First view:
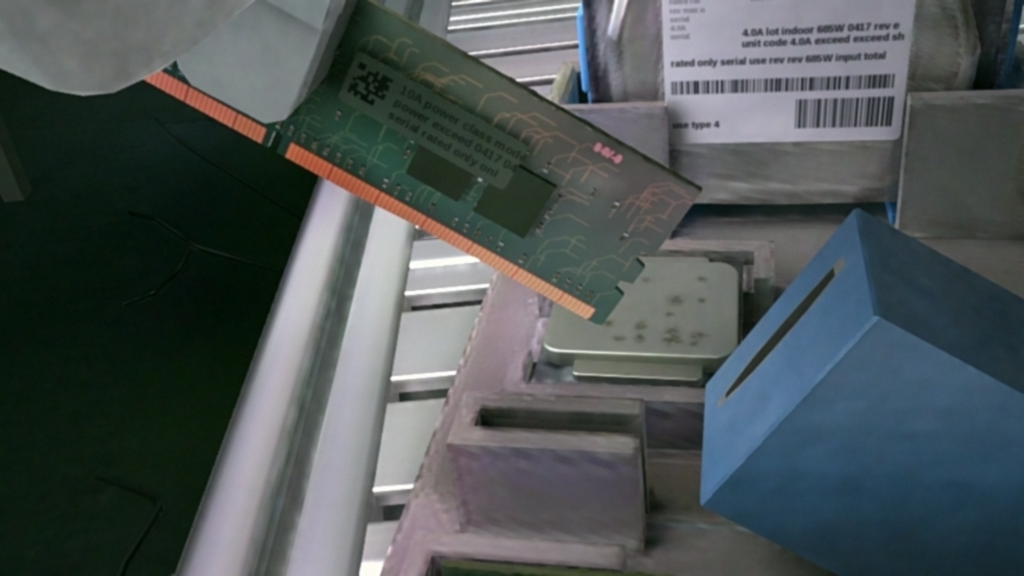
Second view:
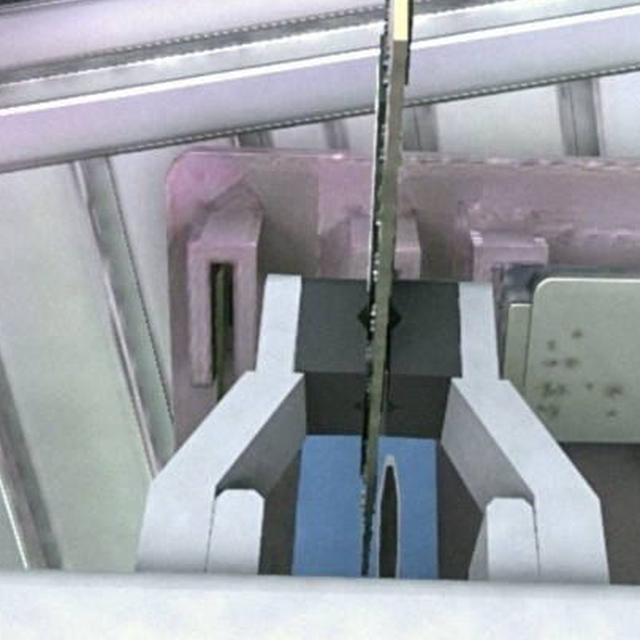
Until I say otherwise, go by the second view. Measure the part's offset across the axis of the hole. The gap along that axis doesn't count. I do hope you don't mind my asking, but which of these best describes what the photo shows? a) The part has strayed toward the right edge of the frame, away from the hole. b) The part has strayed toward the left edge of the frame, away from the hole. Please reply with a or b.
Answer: b

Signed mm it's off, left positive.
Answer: 5 mm

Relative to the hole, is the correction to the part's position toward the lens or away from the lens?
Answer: Away from the lens

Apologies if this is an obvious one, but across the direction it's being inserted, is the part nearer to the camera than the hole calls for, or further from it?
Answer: nearer
